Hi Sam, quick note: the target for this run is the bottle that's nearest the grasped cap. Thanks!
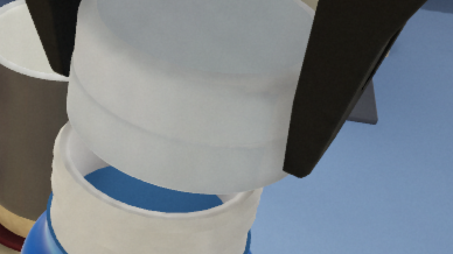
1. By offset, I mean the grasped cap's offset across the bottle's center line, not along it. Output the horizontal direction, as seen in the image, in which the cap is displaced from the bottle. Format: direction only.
right

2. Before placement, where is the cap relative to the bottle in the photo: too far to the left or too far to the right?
It's too far to the right.

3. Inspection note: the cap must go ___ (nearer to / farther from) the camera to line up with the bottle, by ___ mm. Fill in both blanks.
Nearer to, 7.1 mm
